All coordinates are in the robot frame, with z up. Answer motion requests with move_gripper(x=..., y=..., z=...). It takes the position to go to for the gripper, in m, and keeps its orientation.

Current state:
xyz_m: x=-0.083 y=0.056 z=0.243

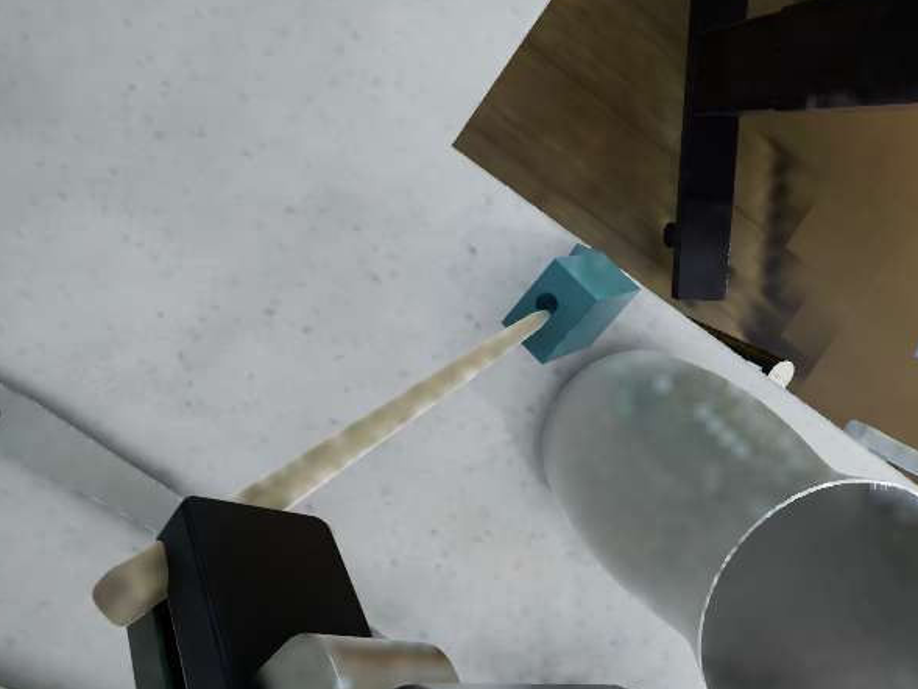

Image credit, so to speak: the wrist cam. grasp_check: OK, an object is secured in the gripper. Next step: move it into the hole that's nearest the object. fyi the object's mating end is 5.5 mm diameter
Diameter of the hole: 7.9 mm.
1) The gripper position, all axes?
x=-0.083 y=0.056 z=0.243
